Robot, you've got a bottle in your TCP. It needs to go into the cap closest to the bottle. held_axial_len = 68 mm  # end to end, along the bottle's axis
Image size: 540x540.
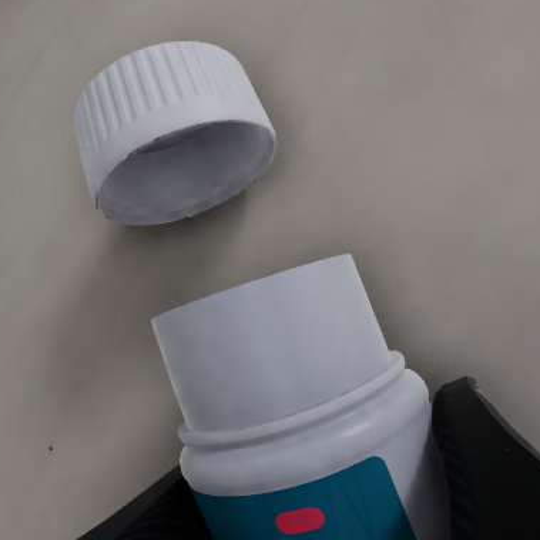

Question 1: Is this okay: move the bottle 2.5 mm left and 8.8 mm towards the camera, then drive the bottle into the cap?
No. That move goes the wrong way. Tilt the bottle's rear end 5 degrees right and 6 degrees towards the camera, pivoting on its leading end. Shift the bottle 2.5 mm left and 8.8 mm away from the camera. Then guide it straight in.
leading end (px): [252, 291]
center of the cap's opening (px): [188, 179]
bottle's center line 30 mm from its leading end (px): [323, 476]
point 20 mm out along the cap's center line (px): [230, 280]
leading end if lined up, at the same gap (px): [241, 306]
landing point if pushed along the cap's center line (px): [193, 152]
